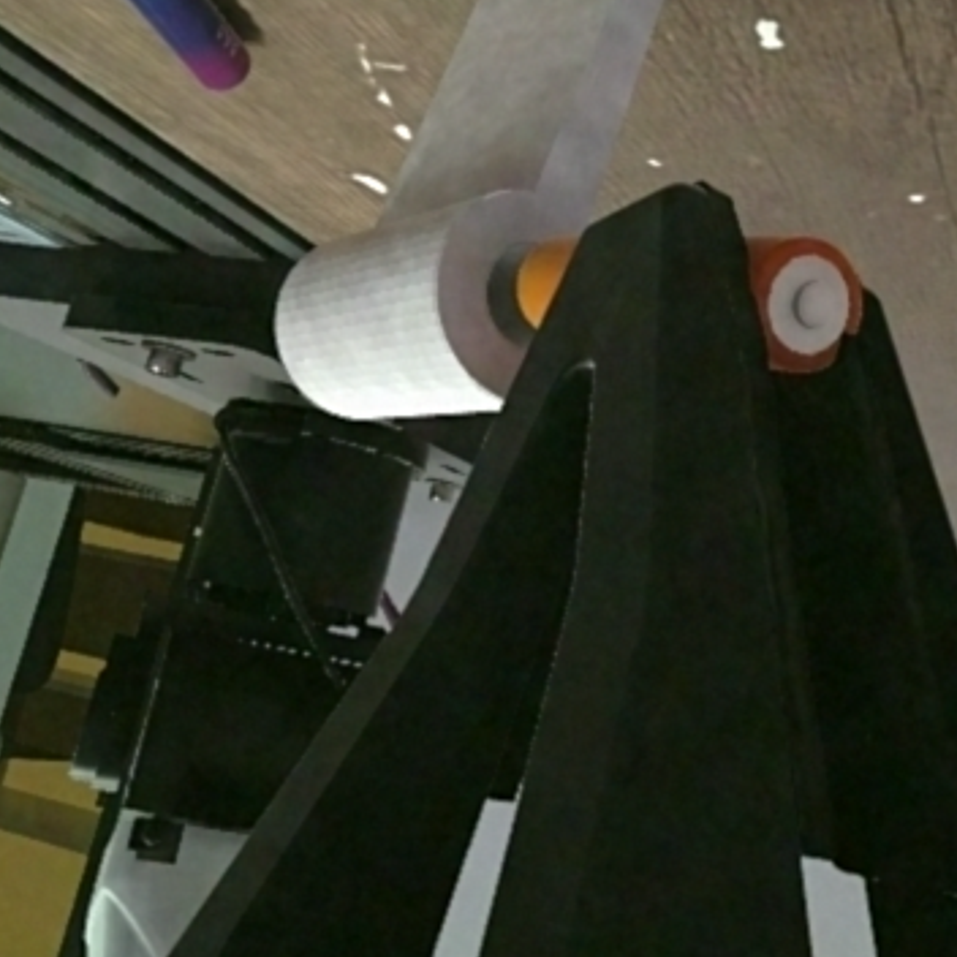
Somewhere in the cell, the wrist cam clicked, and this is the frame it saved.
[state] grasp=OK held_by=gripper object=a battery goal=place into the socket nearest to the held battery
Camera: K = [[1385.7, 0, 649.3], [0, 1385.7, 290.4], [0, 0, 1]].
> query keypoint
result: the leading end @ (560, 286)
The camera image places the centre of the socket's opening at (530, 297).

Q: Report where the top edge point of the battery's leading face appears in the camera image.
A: (554, 236)

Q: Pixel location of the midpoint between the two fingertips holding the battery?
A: (736, 272)

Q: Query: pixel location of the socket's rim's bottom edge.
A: (540, 348)

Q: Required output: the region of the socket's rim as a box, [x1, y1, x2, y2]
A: [486, 245, 573, 349]

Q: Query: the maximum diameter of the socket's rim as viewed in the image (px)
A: 104

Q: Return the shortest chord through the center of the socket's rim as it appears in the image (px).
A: 86

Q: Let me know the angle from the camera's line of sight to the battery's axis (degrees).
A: 25

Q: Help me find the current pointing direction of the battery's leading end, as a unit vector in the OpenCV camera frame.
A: [-0.48, -0.03, 0.88]

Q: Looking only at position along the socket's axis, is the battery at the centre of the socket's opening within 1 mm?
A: no

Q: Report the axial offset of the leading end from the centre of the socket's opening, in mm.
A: 5

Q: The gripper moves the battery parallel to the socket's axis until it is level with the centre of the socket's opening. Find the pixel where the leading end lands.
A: (532, 291)

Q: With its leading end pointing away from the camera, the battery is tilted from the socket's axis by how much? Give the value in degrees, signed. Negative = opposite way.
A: 11

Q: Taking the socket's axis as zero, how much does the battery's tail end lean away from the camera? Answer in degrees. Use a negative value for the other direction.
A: -11

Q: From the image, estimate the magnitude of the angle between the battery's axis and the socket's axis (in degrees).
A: 13
